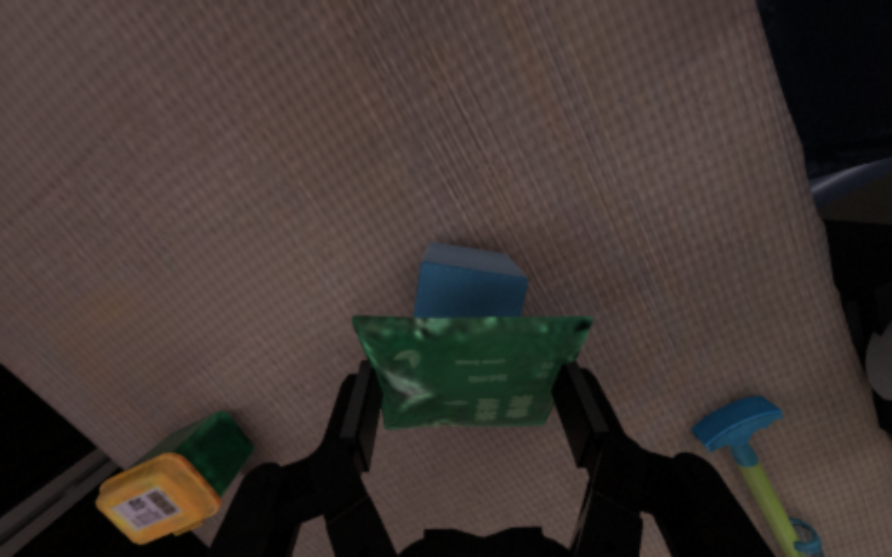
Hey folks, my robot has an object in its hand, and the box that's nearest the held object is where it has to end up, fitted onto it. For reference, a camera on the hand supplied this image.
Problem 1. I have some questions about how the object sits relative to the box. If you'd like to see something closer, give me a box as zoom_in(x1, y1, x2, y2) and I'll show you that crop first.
zoom_in(240, 180, 610, 550)
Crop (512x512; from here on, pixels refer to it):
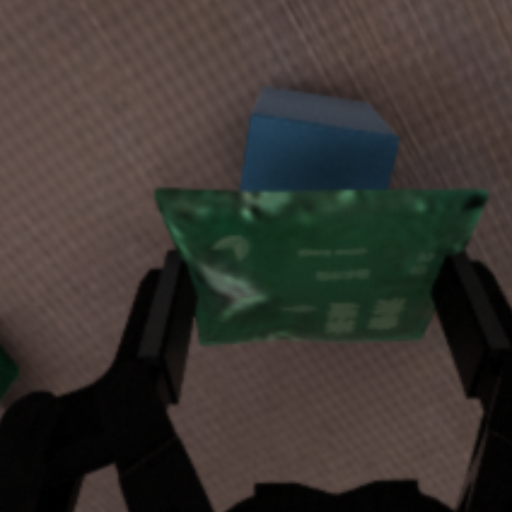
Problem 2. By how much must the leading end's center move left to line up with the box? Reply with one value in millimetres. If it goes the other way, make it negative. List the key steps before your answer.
Leading end at [316, 275], box at [310, 206]
Gap along the axis ≈ 62.6 mm
Pushed straight on, it lands at [309, 199]
Its miss has a component of 0.7 px left
Scale that way ≈ 2.13 px/mm
Offset = 0.7 / 2.13 = 0.3 mm
=> -0.3
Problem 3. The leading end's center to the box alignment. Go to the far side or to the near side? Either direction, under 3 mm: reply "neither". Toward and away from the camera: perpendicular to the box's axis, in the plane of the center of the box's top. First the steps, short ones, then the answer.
Leading end at [316, 275], box at [310, 206]
Gap along the axis ≈ 62.6 mm
Pushed straight on, it lands at [309, 199]
Its miss has a component of 7.8 px to the near side
Scale that way ≈ 1.96 px/mm
Offset = 7.8 / 1.96 = 4.0 mm
=> Far side
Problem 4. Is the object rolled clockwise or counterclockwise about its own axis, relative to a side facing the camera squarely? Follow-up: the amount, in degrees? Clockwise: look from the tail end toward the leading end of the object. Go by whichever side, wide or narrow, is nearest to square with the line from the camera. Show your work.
Across its leading end, its midline runs from [189, 277] to [442, 273]
Square to the camera, that would run from [192, 283] to [444, 267]
So it's rolled about 6° clockwise
=> 6° clockwise
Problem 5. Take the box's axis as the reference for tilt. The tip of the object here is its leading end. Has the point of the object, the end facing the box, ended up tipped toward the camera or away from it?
Toward the camera
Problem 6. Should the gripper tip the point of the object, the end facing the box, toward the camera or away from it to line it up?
Away from it
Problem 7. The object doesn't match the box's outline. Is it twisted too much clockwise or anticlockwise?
anticlockwise
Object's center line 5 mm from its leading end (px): [317, 289]
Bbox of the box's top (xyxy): [228, 113, 401, 290]
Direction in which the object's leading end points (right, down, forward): [-0.02, -0.69, 0.72]
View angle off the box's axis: 25°
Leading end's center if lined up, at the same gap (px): [318, 285]
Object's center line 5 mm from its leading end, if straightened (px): [317, 284]
